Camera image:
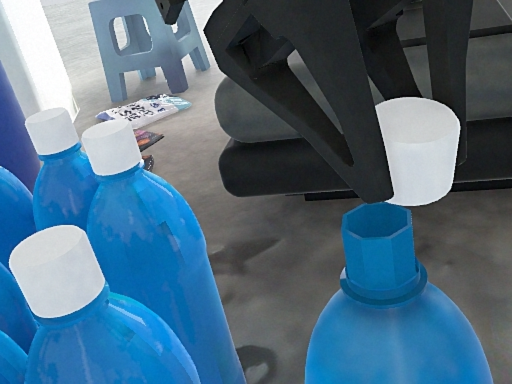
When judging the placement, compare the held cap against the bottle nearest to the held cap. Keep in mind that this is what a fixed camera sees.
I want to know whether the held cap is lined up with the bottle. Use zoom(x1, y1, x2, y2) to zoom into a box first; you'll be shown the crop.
zoom(262, 60, 512, 310)
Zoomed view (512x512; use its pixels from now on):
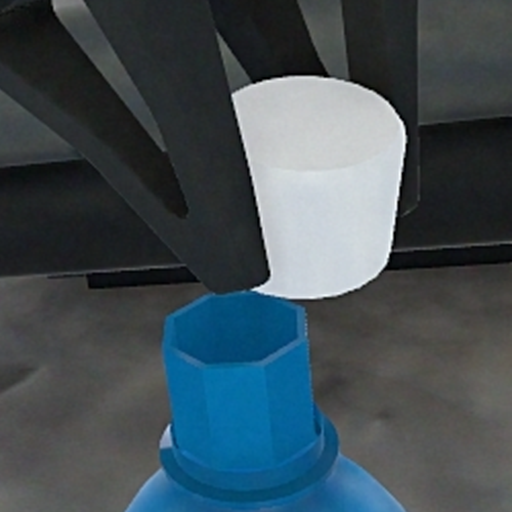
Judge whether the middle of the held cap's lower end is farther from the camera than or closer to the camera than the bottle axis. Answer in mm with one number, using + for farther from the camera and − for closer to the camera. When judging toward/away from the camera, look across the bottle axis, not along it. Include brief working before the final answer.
Leading end at (296, 240), bottle at (233, 327)
Gap along the axis ≈ 9.5 mm
Pushed straight on, it lands at (300, 288)
Its miss has a component of 34.0 px farther from the camera
Scale that way ≈ 3.04 px/mm
Offset = 34.0 / 3.04 = 11.2 mm
Final answer: 11.2
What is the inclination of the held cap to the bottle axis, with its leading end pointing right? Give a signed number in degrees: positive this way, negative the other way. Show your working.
Leading end at (296, 240)
20 mm back along its center line: (303, 142)
If it were straight, that would be at (287, 133)
The difference has a component of 14.4 px right
At about 6.41 px/mm, that's 14.4 / 6.41 = 2.2 mm
Its back end leans asin(2.2 / 20) = 6° that way, so its leading end points left
Final answer: -6
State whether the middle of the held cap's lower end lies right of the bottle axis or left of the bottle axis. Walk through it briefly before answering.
Leading end at (296, 240), bottle at (233, 327)
Gap along the axis ≈ 9.5 mm
Pushed straight on, it lands at (300, 288)
Its miss has a component of 70.0 px right
Scale that way ≈ 5.96 px/mm
Offset = 70.0 / 5.96 = 11.7 mm
Final answer: right
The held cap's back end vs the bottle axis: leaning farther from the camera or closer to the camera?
closer
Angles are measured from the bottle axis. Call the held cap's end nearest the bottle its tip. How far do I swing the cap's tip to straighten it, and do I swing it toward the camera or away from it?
10°, toward the camera
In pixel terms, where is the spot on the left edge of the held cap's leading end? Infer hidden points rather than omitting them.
(204, 241)
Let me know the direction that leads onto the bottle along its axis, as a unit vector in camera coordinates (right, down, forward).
[0.20, 0.86, 0.46]
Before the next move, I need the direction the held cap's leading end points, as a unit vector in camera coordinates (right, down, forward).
[0.11, 0.77, 0.62]
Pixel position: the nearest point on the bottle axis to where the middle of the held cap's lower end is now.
(228, 279)
